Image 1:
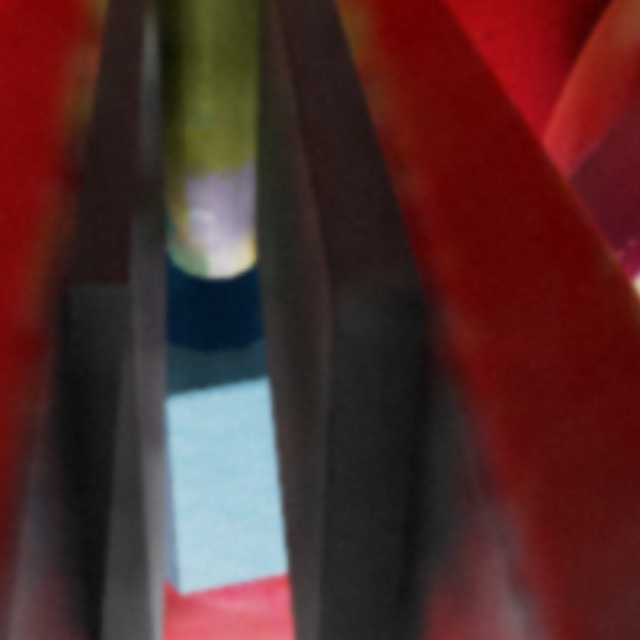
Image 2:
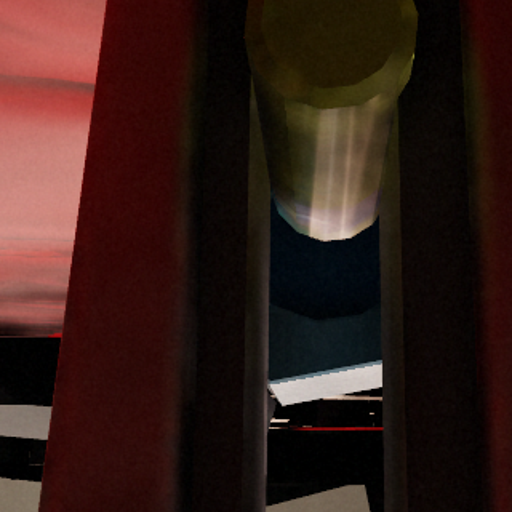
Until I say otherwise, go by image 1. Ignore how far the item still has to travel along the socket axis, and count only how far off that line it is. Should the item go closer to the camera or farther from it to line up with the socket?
Closer

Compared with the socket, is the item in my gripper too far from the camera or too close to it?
It's too far from the camera.
